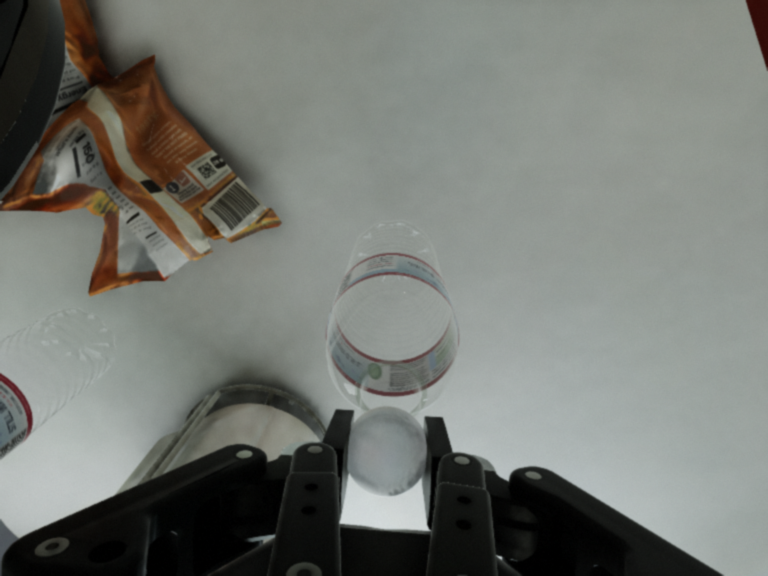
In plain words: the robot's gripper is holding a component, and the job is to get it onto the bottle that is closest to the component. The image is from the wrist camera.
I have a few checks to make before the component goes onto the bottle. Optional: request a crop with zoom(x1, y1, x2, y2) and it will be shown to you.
zoom(270, 350, 450, 530)
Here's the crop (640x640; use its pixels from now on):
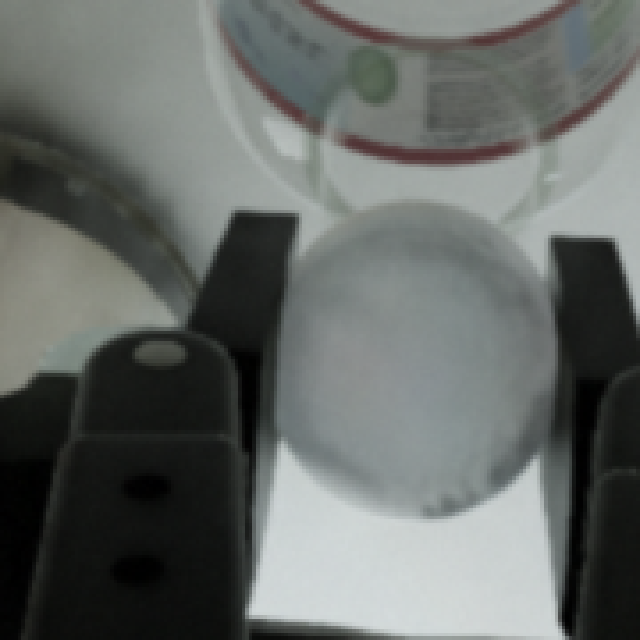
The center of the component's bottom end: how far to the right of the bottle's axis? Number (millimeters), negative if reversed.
-0.3
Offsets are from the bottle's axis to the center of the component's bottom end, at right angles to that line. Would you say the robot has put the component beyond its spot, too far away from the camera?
Yes
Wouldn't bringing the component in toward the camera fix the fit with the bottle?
Yes
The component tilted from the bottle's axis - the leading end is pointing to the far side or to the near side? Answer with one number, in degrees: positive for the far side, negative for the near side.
20
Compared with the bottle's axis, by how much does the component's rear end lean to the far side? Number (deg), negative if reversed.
-20
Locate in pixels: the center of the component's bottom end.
(415, 340)
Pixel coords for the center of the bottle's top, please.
(426, 206)
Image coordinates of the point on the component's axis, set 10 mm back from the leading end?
(412, 375)
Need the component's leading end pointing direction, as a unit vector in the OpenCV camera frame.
[0.03, 0.01, 1.00]
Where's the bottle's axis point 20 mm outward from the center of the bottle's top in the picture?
(418, 331)
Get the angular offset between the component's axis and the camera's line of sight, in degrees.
18
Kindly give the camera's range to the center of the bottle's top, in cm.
17.7 cm
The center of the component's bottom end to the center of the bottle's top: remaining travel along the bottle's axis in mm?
8.5 mm
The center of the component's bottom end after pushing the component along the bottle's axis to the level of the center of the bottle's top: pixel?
(418, 288)
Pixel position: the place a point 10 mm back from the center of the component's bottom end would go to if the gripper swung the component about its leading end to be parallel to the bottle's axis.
(410, 409)
